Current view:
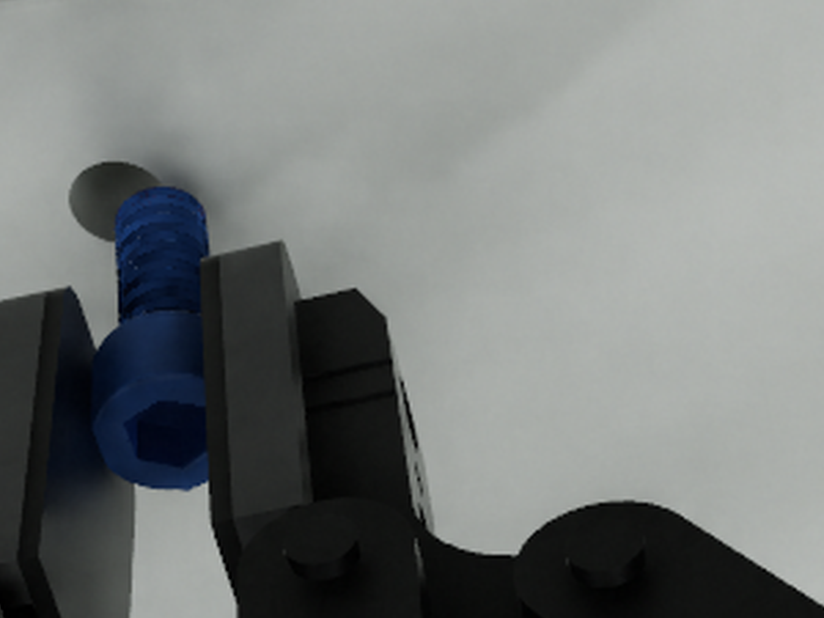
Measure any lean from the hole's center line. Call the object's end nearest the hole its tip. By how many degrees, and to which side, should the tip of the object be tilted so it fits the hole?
9.3° to the right
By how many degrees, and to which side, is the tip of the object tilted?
9.3° to the left
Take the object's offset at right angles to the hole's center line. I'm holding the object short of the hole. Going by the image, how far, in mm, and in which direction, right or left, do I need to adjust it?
3.9 mm, left
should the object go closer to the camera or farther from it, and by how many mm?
farther from the camera, 0.9 mm
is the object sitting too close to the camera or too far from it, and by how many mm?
too close to the camera, 0.9 mm
